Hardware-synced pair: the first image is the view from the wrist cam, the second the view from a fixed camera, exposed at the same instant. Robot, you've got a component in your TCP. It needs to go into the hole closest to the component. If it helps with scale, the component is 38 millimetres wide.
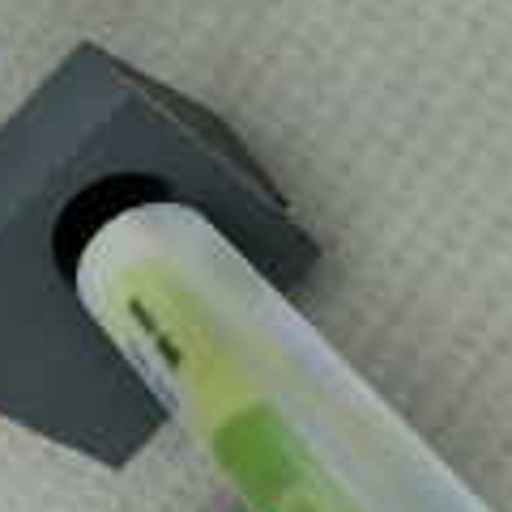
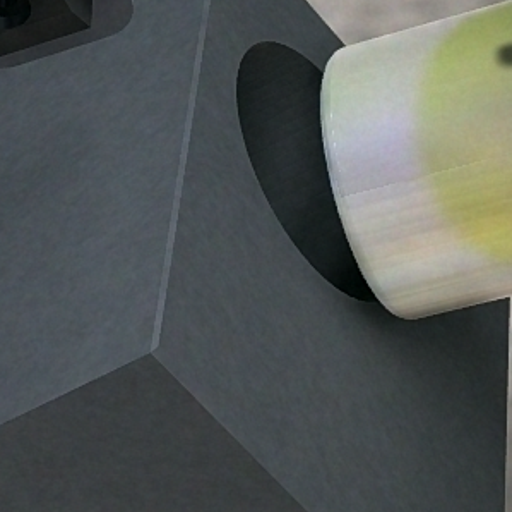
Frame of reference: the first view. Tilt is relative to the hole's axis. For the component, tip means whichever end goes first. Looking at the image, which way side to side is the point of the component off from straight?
Left
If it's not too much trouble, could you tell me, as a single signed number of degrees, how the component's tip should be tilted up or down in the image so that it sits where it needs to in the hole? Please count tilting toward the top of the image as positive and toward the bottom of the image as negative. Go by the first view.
-11°
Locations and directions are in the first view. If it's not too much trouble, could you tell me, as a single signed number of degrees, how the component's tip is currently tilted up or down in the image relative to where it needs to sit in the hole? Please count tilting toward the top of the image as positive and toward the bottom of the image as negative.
+11°
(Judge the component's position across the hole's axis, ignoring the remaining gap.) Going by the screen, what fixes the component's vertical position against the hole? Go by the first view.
Bring it higher
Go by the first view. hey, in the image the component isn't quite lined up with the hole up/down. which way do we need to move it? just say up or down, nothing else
up
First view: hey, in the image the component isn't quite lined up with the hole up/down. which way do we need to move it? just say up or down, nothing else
up
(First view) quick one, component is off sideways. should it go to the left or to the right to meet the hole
to the left
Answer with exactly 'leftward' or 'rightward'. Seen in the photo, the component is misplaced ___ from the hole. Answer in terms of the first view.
rightward
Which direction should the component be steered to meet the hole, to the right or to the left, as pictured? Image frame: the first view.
It should be steered to the left.
